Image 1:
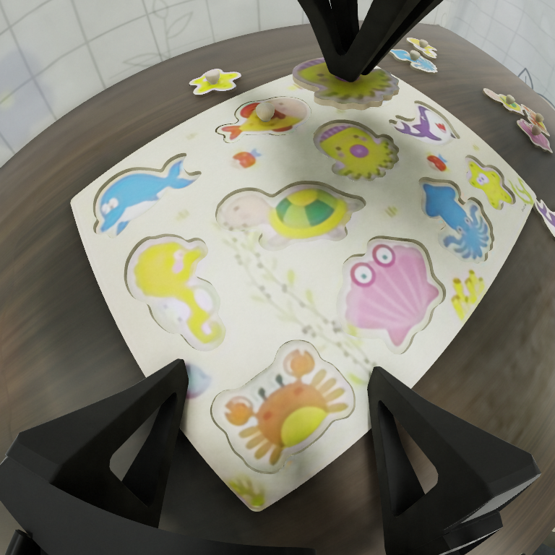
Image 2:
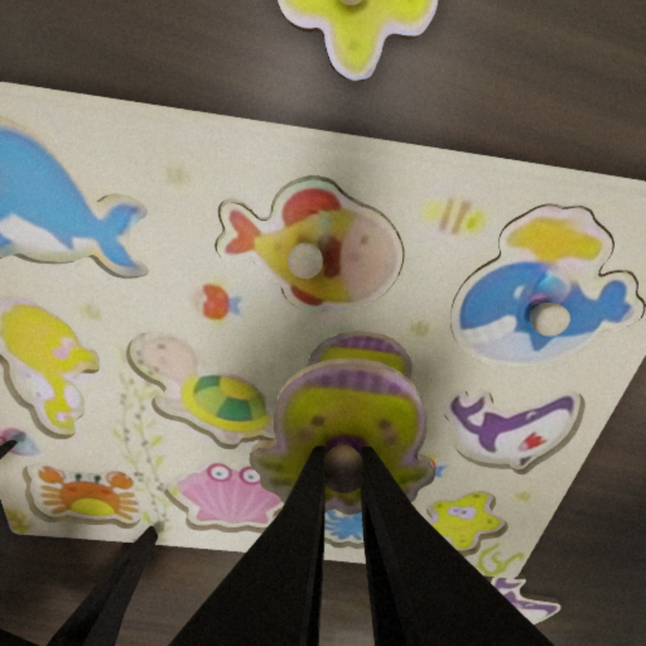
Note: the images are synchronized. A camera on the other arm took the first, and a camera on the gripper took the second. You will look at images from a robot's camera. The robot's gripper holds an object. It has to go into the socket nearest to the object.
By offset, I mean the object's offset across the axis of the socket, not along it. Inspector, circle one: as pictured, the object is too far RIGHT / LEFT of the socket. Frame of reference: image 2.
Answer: Left

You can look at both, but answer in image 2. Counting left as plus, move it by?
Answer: -6.9 mm

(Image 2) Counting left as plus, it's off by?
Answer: 6.9 mm

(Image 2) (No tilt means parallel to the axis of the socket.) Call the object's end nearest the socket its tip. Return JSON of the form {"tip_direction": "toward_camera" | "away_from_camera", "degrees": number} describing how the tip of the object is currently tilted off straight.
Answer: {"tip_direction": "away_from_camera", "degrees": 4}

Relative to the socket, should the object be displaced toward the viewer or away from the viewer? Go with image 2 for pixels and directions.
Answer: Away from the viewer
